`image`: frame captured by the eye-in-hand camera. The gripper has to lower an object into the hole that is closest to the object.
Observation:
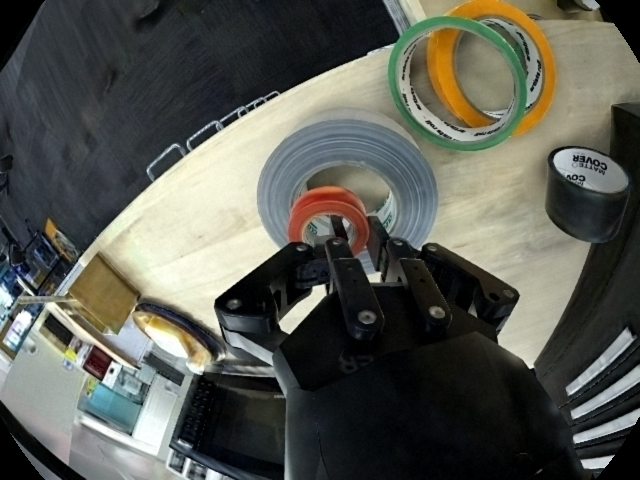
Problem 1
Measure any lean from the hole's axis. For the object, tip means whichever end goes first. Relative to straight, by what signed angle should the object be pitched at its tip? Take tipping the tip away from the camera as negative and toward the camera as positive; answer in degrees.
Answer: +3°

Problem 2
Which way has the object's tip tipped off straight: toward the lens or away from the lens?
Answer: Away from the lens, by 3°.

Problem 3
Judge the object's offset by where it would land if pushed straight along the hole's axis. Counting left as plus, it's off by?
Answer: 11.8 mm

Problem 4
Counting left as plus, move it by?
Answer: -11.8 mm

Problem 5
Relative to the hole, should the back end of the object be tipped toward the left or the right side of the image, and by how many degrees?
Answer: Toward the left side, 9 degrees

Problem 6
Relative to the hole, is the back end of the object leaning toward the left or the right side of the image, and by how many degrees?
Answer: Toward the right side, 9 degrees
